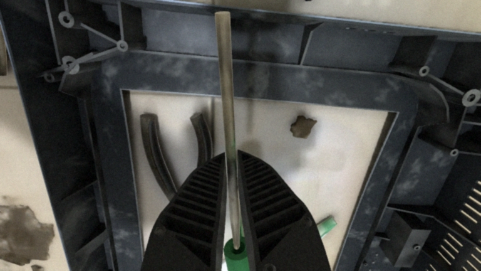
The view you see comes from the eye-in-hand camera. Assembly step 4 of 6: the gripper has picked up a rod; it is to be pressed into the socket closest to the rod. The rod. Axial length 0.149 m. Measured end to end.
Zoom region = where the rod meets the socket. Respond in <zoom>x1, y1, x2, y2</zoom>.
<zoom>200, 171, 300, 271</zoom>
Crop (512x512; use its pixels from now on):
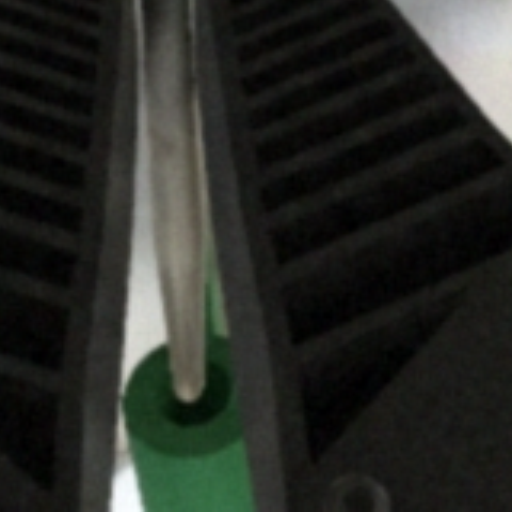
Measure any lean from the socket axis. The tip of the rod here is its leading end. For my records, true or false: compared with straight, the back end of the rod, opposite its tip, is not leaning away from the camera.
True
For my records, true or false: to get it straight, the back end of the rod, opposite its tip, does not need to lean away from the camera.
False
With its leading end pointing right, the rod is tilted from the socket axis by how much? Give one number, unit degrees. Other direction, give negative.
-3.4
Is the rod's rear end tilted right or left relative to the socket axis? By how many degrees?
right, 3.4 degrees
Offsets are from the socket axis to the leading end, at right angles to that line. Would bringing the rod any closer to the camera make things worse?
Yes
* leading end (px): (188, 386)
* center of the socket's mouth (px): (194, 392)
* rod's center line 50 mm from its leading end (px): (175, 164)
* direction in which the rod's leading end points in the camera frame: [0.02, 0.80, 0.60]
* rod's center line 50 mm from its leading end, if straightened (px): (135, 90)
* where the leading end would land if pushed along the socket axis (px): (197, 433)
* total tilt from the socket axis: 15.5 degrees
